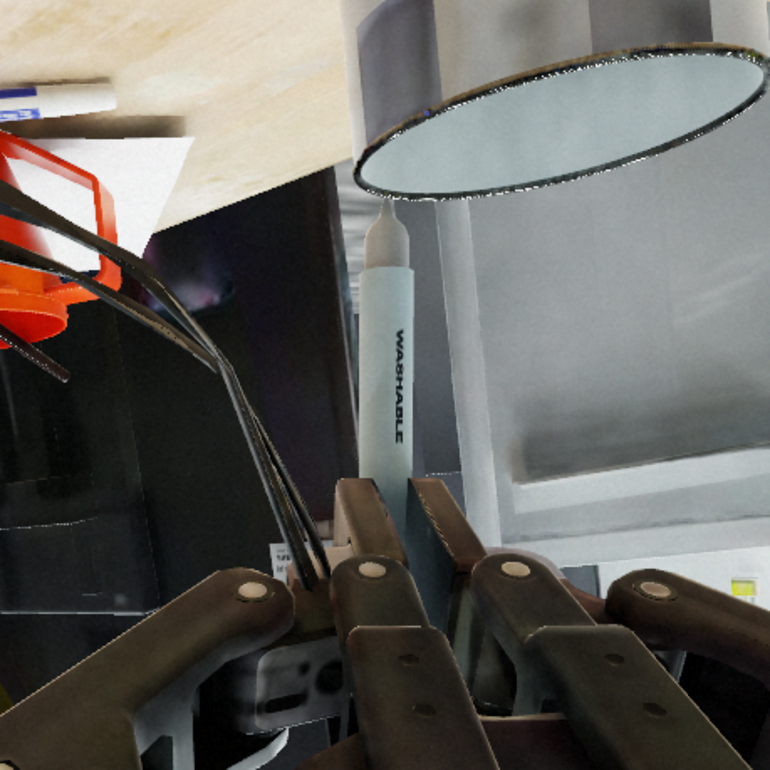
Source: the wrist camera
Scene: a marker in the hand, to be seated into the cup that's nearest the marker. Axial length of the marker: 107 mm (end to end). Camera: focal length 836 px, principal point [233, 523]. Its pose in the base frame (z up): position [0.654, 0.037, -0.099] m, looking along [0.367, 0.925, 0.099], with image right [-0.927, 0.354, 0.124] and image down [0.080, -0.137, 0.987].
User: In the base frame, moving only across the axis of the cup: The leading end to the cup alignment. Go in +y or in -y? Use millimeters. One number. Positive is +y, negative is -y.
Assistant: 6.3
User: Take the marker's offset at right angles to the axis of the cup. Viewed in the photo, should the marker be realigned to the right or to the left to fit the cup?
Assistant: Right
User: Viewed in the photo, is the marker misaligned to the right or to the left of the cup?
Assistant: Left
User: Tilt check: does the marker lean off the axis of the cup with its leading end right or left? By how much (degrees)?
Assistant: Right, 6°
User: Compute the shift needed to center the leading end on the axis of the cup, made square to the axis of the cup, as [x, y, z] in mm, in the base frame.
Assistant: [-30.0, 6.3, 0.0]
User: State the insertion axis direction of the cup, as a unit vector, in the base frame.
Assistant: [0.00, 0.00, -1.00]
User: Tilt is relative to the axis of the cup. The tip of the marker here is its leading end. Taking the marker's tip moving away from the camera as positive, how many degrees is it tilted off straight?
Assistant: 6°
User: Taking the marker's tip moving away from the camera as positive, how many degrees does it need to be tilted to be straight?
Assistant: -6°
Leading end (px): [386, 198]
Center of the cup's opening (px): [546, 142]
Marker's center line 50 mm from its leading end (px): [384, 451]
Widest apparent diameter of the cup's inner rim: 413 px
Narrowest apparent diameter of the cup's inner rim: 105 px
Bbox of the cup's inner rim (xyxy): [361, 54, 763, 199]
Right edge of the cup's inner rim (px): [756, 97]
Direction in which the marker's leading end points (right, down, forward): [0.00, -1.00, -0.04]
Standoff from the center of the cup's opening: 5.2 mm
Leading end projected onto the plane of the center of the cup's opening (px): [383, 170]
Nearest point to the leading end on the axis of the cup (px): [548, 170]
